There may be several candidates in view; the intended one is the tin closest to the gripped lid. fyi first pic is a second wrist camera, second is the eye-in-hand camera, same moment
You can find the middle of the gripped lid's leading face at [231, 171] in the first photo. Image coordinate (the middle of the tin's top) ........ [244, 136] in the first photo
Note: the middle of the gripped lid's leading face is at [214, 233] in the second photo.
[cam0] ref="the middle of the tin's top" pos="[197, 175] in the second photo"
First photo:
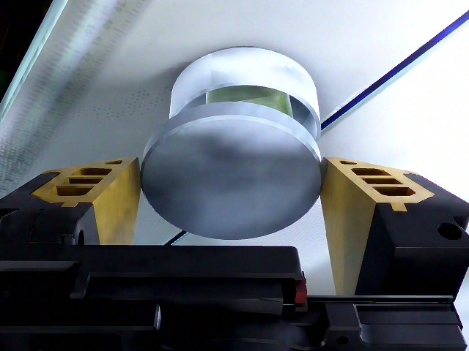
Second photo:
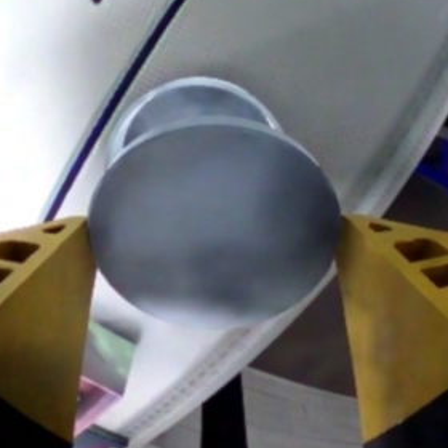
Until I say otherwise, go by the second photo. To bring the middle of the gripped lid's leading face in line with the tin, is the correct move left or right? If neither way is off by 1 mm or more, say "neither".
left
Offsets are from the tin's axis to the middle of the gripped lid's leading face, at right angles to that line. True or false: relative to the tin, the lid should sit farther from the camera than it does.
False
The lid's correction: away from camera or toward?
Toward the camera.
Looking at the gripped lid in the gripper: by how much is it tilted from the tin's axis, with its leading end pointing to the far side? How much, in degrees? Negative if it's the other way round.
-8
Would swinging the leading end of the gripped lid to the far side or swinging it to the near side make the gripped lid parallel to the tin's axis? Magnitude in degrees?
8° to the far side
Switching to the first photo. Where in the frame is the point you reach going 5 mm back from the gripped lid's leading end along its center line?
[231, 181]
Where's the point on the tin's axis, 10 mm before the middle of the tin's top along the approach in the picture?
[244, 155]
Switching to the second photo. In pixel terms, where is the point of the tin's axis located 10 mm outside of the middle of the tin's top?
[195, 185]
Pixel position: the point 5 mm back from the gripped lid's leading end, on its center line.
[214, 243]
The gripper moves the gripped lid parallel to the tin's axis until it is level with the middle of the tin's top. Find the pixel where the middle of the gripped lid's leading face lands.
[214, 200]
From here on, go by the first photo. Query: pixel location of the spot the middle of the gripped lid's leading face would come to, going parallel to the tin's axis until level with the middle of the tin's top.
[231, 122]
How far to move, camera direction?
9.1 mm away from the camera.
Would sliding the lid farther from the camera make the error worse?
No
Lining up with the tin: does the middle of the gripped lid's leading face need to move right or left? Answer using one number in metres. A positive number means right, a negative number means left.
+0.0052
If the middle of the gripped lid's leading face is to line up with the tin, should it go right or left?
right
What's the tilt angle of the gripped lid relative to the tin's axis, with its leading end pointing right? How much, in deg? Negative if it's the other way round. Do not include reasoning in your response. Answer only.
0
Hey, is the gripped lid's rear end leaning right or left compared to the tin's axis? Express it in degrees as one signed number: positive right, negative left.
0
